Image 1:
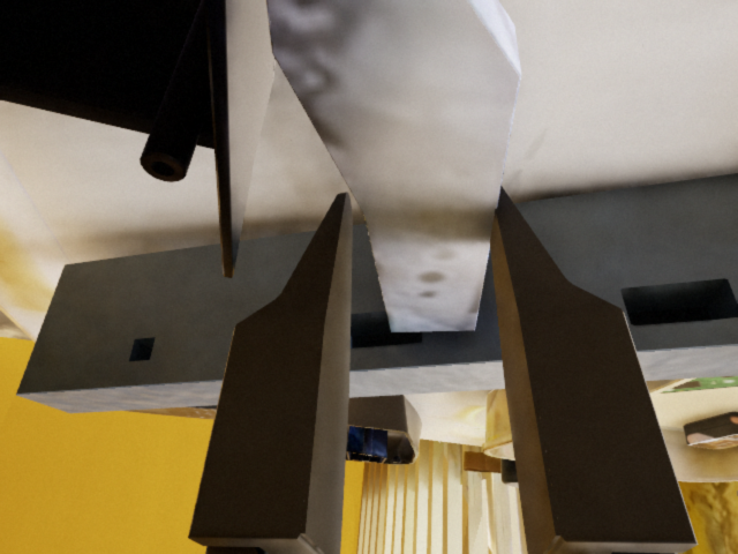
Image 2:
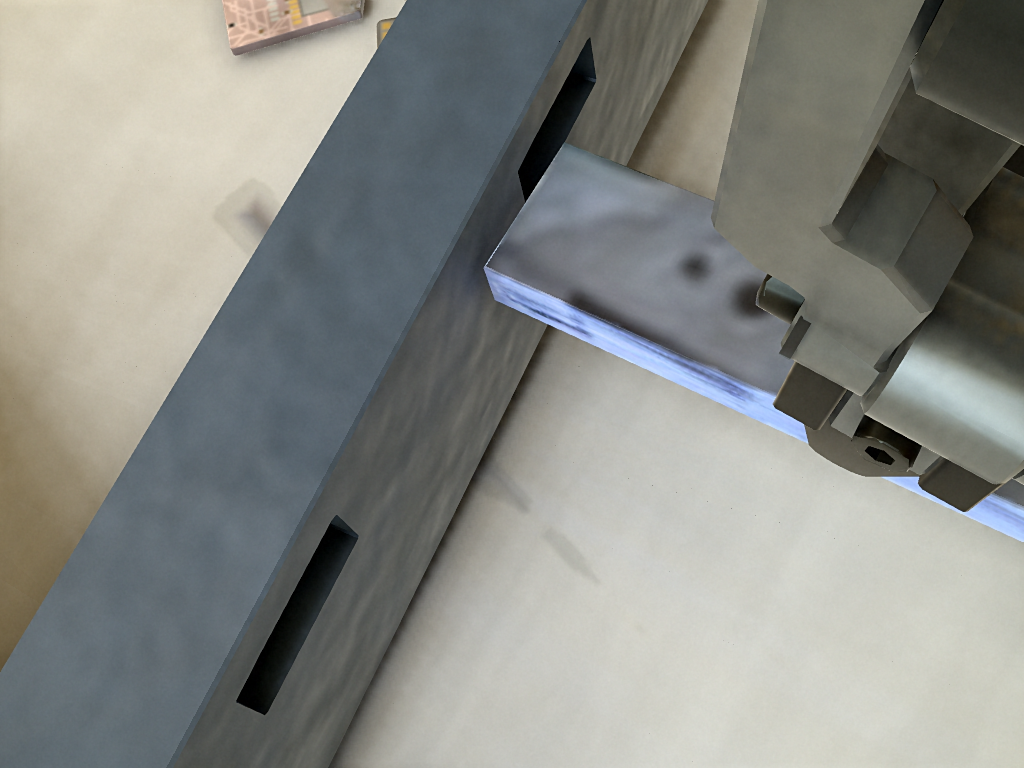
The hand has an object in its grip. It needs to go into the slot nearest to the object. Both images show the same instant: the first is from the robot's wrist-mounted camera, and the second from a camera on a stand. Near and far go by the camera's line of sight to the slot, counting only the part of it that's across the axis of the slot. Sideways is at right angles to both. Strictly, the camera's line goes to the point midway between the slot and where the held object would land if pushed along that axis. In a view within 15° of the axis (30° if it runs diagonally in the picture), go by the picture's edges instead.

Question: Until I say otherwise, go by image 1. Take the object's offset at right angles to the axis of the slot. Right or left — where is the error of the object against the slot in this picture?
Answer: Right

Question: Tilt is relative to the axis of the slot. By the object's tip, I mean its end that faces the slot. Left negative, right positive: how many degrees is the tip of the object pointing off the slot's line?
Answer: -4°

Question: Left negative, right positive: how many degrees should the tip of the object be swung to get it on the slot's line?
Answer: 4°

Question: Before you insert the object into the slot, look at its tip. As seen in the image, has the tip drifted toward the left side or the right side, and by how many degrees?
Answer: The left side, 4 degrees

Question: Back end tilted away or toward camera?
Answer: toward

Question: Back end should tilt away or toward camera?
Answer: away

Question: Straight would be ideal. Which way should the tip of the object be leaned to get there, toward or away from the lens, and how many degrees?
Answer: Toward the lens, 5°

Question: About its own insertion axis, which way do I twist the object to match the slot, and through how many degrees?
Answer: Counterclockwise, through 2 degrees.

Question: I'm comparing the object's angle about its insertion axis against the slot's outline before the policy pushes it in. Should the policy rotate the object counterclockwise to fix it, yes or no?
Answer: Yes.
